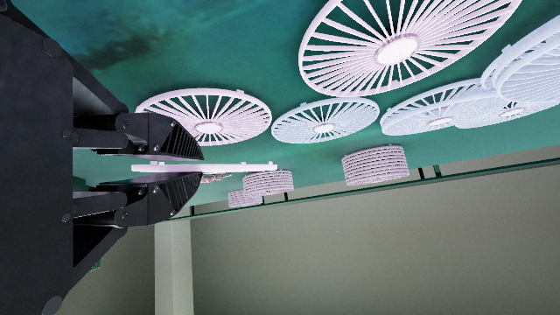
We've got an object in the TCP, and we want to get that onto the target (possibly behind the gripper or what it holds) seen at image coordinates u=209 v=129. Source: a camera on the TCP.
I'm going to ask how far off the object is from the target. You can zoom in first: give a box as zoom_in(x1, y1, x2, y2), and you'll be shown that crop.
zoom_in(100, 20, 310, 230)
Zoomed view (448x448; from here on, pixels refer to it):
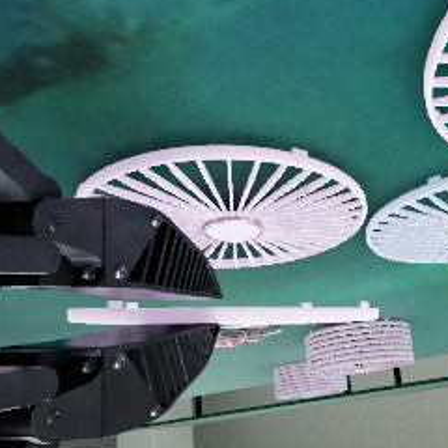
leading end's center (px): (236, 302)
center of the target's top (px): (233, 233)
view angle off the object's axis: 90°
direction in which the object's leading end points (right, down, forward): [0.00, -1.00, 0.03]
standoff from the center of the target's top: 37.9 mm
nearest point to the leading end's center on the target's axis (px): (237, 303)
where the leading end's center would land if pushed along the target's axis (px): (231, 230)
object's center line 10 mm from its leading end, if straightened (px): (237, 321)

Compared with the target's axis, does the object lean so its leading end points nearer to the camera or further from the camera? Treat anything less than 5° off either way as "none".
nearer

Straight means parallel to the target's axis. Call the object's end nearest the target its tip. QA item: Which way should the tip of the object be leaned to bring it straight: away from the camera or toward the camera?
The tip should be leaned 14° away from the camera.

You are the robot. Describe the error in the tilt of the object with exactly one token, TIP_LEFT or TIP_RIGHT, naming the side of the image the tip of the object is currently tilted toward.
TIP_RIGHT

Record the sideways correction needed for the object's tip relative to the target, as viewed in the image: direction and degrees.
Left, 4°

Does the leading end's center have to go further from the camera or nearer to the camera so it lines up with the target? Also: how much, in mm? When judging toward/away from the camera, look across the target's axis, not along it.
Unclear from this view: probably between 0.0 mm and 11.0 mm further. I'd look again from closer, or from another side.
